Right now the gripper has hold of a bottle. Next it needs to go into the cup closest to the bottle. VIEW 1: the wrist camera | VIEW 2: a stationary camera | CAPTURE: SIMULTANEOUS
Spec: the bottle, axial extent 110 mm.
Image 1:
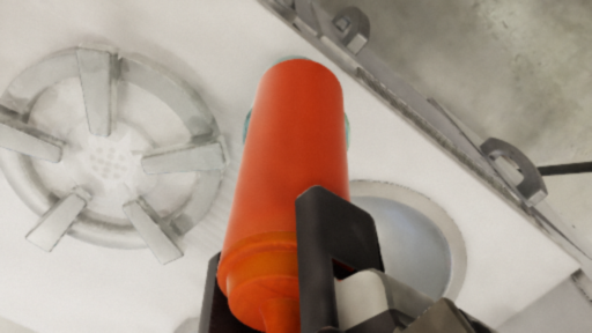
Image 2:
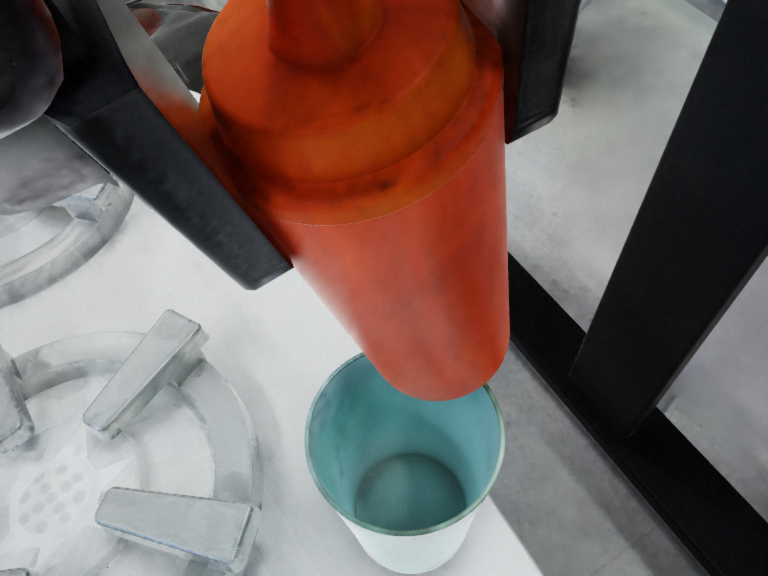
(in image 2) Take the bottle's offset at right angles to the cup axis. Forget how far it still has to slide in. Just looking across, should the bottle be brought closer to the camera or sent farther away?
closer
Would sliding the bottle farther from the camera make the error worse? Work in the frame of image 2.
Yes
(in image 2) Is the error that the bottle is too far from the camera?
Yes
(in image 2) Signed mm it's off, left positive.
-8.7 mm
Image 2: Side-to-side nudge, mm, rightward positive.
-8.7 mm
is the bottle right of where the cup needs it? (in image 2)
yes
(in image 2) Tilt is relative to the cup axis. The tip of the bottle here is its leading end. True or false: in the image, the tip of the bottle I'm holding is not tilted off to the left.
True
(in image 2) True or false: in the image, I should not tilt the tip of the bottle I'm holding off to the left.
False
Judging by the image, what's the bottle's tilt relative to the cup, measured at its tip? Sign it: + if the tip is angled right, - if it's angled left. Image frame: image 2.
8.5°
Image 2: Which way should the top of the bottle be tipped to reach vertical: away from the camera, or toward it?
away
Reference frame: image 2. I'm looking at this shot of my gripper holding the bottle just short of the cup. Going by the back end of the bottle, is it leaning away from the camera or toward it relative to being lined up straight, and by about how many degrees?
Toward the camera, 12.0°
